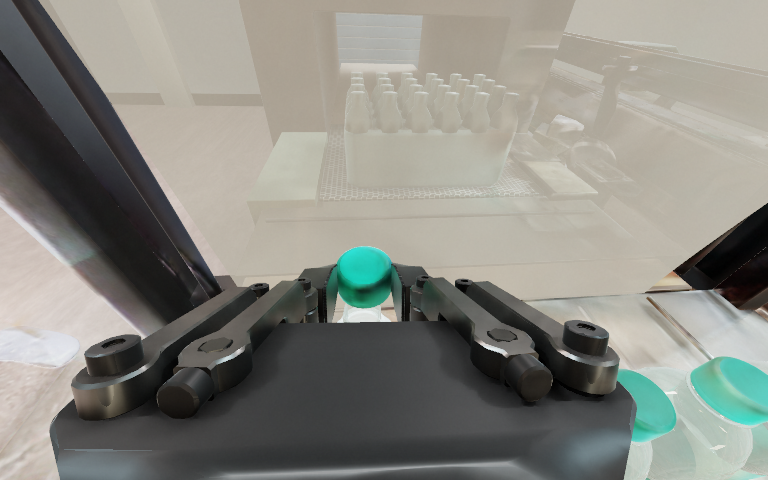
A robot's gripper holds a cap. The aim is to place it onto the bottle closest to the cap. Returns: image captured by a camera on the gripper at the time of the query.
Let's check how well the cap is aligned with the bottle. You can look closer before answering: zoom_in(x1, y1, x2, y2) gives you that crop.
zoom_in(310, 230, 430, 350)
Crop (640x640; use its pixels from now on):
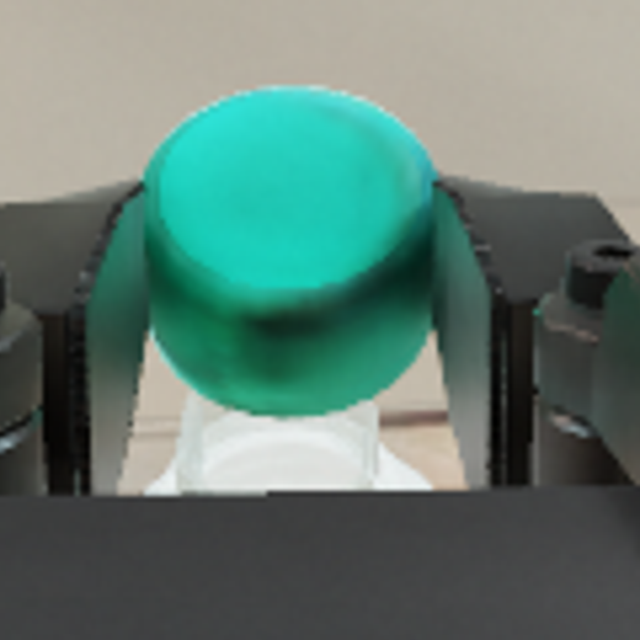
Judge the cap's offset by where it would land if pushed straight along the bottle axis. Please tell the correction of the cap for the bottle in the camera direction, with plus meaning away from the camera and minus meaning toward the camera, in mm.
+2.8 mm
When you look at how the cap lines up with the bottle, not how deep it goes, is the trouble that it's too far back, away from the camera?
No
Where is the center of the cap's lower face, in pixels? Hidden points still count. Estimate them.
x=291, y=296
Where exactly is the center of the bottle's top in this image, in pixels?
x=278, y=435
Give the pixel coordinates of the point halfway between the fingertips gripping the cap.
x=290, y=201
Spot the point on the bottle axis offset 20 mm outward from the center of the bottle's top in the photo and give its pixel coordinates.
x=274, y=331
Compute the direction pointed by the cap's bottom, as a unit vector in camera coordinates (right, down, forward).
[-0.04, 0.73, 0.68]
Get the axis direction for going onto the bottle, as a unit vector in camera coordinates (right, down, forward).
[-0.03, 0.75, 0.66]
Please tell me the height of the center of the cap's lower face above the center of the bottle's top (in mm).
29.4 mm
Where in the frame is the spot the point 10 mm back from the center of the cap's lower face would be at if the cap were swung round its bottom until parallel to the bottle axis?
x=290, y=232
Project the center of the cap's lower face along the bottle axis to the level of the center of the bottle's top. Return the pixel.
x=295, y=454
